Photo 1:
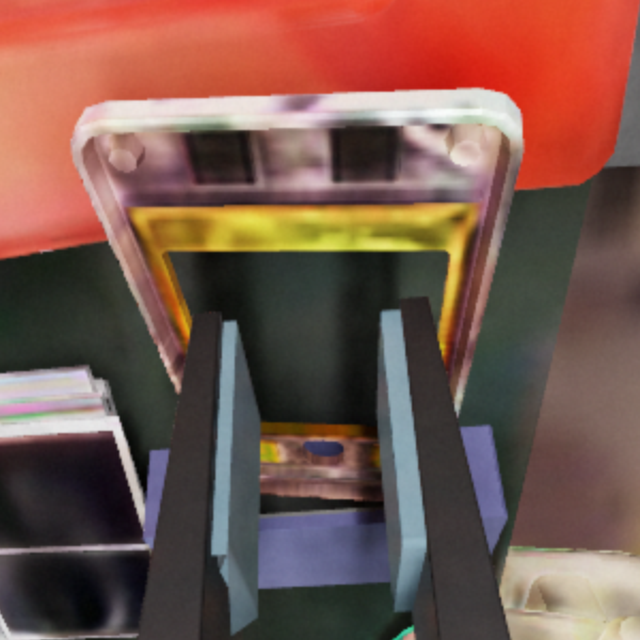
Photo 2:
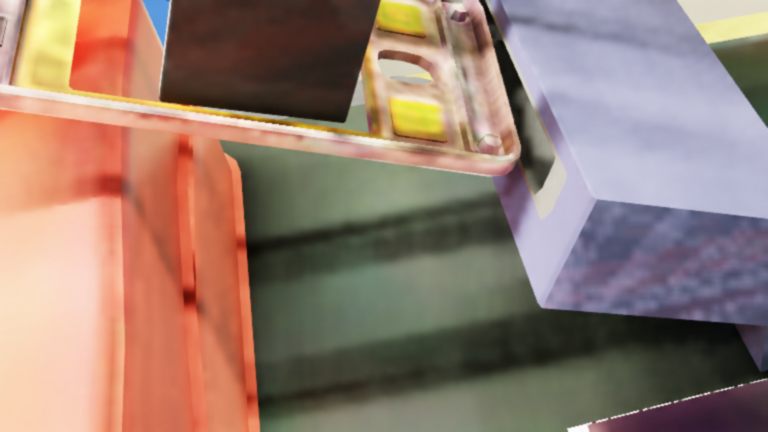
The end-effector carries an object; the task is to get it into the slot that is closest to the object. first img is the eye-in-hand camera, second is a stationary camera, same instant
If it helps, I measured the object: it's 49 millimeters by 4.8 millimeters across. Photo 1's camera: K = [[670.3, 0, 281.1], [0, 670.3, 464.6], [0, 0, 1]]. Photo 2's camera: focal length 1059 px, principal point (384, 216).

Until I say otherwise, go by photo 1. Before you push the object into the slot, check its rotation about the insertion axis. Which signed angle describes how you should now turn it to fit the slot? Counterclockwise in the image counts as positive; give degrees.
+7°

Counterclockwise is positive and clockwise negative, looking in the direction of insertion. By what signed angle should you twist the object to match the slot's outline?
+7°

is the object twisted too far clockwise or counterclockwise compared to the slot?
clockwise

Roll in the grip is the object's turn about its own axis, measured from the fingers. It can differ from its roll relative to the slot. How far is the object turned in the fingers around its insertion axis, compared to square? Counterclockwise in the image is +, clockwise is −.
-6°

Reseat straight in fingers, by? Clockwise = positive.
-6°

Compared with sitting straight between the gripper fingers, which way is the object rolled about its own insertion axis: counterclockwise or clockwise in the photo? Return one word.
clockwise

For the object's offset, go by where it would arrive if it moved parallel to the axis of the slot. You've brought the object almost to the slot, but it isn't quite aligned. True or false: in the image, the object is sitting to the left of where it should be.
False

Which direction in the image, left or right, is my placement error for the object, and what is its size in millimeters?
Right, 2.1 mm
